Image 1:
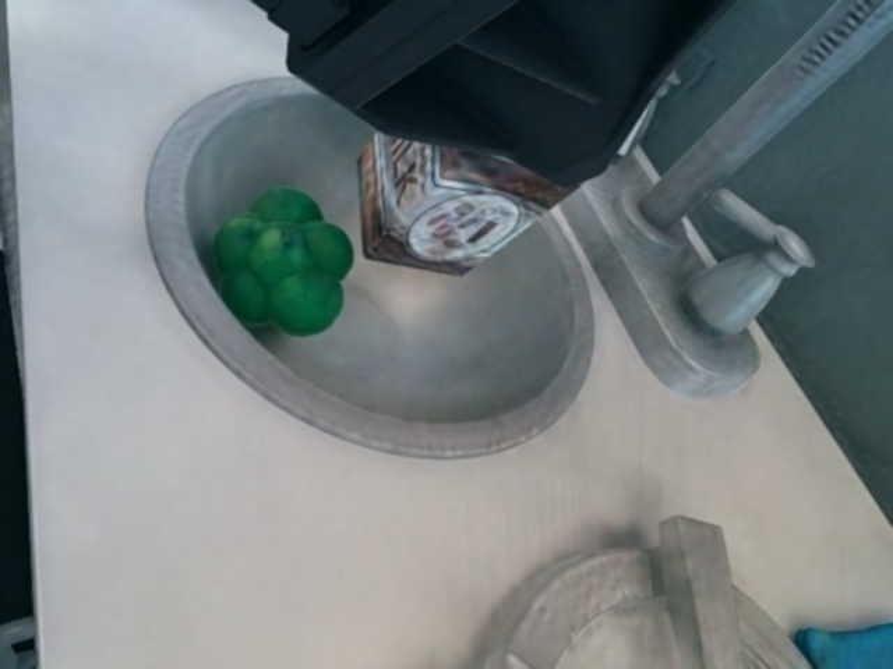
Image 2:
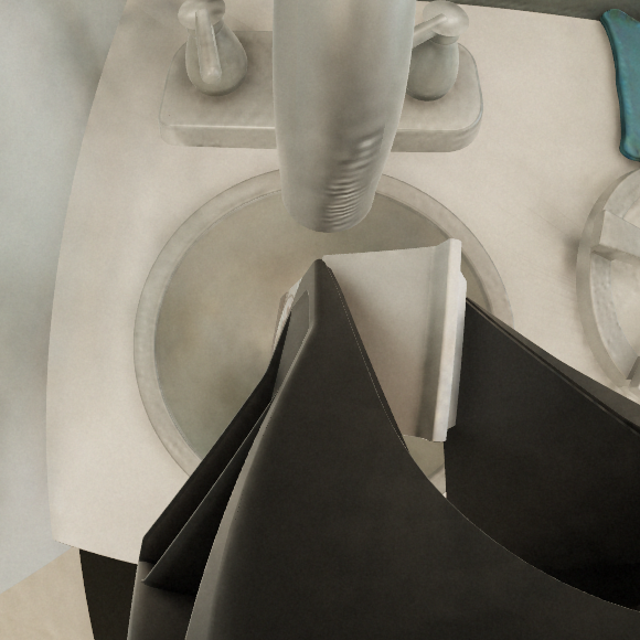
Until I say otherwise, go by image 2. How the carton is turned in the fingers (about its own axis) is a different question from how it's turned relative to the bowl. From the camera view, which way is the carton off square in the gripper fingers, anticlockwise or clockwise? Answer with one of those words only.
anticlockwise

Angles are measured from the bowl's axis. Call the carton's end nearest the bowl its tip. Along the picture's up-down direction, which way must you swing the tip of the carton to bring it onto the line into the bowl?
Upward

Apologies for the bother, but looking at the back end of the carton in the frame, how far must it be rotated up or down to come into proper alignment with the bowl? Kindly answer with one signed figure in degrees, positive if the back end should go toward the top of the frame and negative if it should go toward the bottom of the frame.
-2°

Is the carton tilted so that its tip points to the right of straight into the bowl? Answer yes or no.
no

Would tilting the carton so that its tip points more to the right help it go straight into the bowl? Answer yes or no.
yes

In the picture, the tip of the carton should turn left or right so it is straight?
right

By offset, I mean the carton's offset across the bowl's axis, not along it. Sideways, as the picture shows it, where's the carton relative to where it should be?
Too far left
